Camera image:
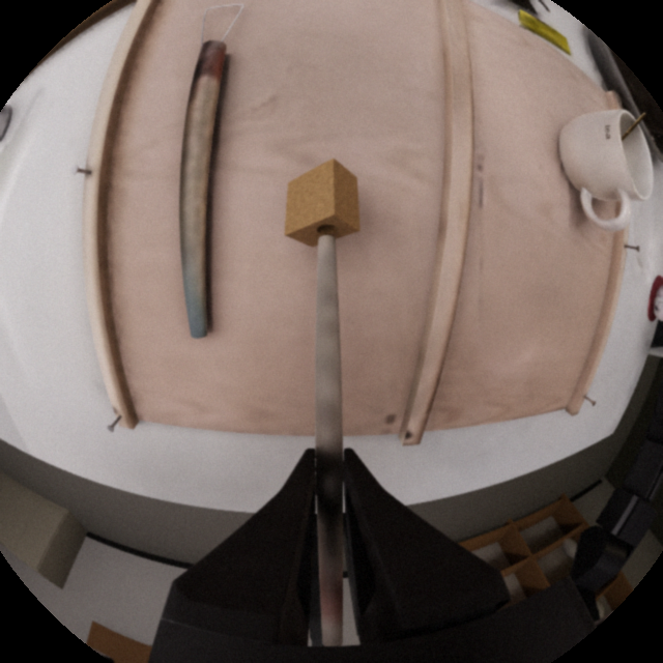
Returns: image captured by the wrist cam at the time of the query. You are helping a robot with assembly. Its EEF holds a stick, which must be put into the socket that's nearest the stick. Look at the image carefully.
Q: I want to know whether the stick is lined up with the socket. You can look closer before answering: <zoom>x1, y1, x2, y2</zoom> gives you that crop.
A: <zoom>280, 200, 390, 310</zoom>
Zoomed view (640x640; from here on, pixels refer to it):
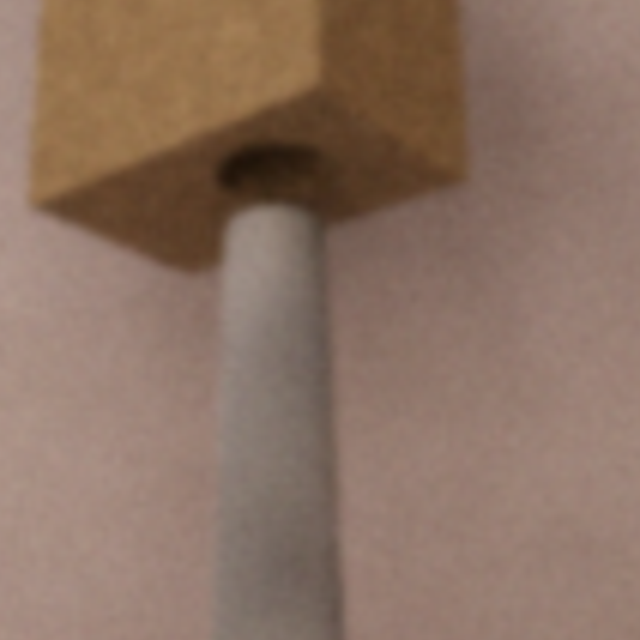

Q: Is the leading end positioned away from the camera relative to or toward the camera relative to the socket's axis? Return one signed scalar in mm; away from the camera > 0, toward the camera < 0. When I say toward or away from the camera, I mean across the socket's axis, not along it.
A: 4.1

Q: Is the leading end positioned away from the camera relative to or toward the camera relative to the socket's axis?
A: Away

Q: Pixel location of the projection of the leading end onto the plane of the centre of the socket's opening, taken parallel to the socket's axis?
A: [275, 195]

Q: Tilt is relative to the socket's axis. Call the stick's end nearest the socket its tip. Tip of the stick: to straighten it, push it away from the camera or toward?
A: Toward

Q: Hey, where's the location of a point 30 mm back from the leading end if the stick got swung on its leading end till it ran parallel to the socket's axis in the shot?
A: [277, 598]

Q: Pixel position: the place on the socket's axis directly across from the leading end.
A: [277, 209]

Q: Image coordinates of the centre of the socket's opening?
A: [277, 172]

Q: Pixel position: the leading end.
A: [275, 232]

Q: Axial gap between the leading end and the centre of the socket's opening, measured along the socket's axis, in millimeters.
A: 3.3 mm

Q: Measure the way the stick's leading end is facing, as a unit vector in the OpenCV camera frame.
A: [-0.01, -0.97, 0.25]

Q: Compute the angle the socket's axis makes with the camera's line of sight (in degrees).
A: 62 degrees
